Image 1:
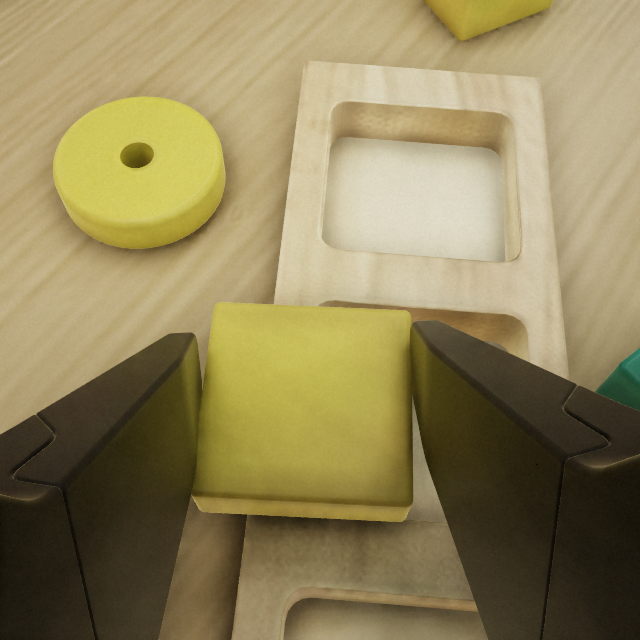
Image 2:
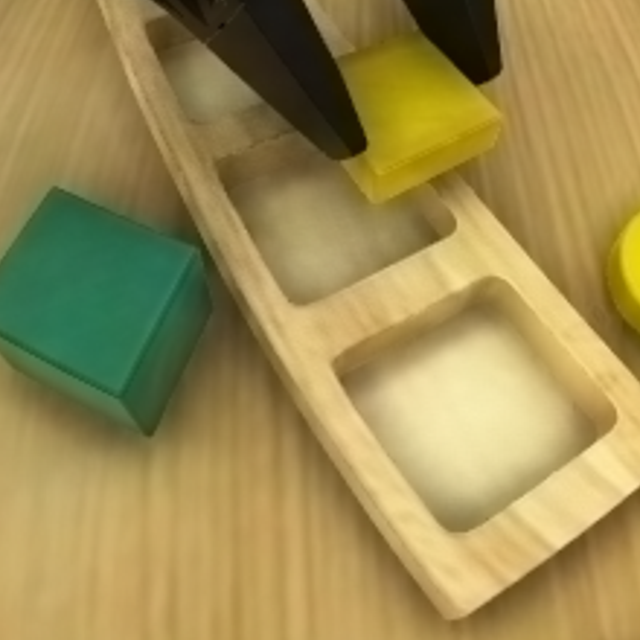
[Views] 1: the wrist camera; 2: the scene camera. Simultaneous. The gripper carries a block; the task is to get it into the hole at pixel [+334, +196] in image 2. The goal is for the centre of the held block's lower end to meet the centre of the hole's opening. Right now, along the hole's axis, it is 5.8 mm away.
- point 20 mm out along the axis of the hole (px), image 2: (337, 134)
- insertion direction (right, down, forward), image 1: [-0.02, 0.48, 0.88]
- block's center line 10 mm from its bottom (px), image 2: (400, 95)
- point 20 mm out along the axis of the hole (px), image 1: (435, 355)
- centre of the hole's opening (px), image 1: (417, 405)
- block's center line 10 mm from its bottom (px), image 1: (306, 397)
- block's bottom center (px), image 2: (394, 127)
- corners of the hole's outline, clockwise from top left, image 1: (312, 298), (526, 315), (540, 531), (291, 509)
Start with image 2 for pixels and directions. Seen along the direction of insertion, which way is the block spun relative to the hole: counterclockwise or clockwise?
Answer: It's spun counterclockwise.
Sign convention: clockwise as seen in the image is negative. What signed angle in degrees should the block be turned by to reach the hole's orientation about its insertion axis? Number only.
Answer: -1.9
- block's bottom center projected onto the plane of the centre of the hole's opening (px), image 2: (392, 143)
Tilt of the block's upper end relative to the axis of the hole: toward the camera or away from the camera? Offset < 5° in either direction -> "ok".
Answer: ok
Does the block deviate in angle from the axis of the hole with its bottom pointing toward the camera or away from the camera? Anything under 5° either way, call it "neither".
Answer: neither
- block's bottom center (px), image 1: (307, 420)
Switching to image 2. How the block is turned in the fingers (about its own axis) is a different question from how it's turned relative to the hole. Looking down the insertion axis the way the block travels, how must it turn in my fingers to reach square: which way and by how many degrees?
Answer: Counterclockwise, 6.2 degrees
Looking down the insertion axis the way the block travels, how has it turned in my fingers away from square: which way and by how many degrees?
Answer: Clockwise, 6.2 degrees
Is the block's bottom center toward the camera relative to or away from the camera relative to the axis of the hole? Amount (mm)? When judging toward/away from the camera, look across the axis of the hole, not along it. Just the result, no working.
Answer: away, 16 mm
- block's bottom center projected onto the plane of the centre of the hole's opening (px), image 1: (307, 432)
